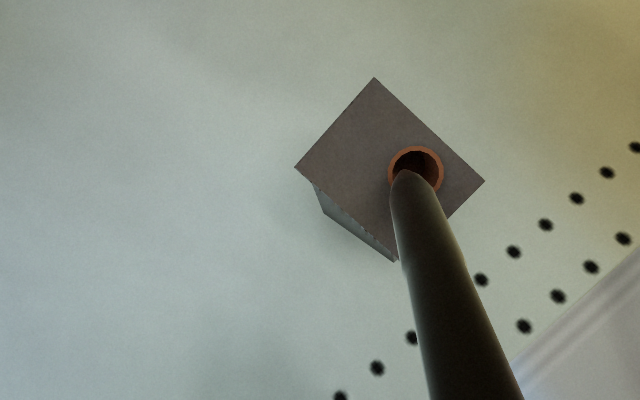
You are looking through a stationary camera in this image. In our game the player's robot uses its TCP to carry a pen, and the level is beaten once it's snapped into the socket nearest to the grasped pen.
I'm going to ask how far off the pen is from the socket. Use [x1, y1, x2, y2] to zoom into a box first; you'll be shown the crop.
[350, 120, 480, 250]
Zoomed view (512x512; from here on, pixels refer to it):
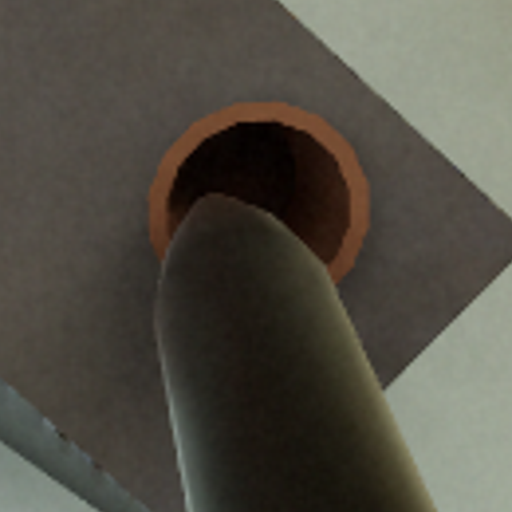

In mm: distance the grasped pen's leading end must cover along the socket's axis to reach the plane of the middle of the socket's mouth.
Hard to tell when looking along the axis: roughly 0 to 7 mm. A side view would settle it.
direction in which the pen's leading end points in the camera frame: [0.06, -0.39, 0.92]

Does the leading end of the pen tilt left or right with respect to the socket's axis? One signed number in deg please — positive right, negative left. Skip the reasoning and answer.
+1

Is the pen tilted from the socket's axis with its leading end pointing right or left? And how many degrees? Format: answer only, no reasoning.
1 degree right
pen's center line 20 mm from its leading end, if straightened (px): [260, 259]
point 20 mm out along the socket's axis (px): [311, 255]

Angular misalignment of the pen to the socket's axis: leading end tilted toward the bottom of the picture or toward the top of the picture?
up

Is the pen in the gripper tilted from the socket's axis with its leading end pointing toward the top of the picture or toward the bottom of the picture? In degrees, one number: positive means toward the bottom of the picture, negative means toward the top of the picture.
-12

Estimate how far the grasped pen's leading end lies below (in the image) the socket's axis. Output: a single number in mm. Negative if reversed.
-0.2
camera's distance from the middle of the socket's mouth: 13.0 cm
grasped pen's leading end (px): [214, 214]
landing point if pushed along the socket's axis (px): [208, 208]
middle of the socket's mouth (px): [258, 211]
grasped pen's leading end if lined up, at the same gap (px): [264, 217]
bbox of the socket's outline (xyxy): [167, 121, 349, 300]
